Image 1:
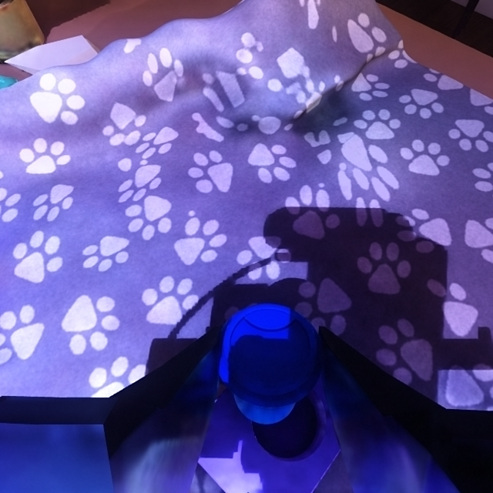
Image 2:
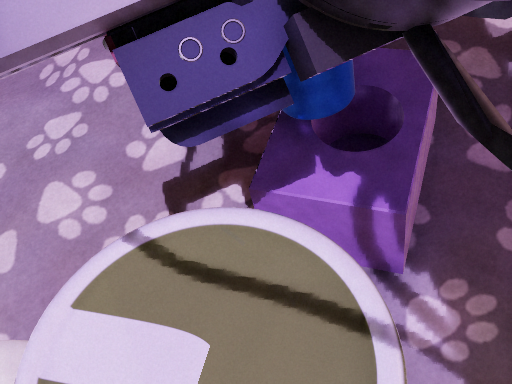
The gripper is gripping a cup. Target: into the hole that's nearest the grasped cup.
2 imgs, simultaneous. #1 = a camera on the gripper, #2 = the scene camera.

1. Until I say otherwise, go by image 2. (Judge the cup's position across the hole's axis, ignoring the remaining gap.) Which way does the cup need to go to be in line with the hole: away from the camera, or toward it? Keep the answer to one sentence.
It needs to go toward the camera.
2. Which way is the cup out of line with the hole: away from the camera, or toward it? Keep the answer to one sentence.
It is out of line away from the camera.
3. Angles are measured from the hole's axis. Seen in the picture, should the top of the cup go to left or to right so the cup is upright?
right
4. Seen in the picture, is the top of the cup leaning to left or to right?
left
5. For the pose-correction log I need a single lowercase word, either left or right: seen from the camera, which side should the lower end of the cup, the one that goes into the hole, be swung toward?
left
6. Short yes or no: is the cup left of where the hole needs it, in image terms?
Yes
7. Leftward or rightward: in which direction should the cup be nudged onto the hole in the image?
Rightward
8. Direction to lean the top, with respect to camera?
Toward the camera.
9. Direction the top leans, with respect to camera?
Away from the camera.
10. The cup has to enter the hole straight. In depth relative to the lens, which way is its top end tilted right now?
Away from the lens
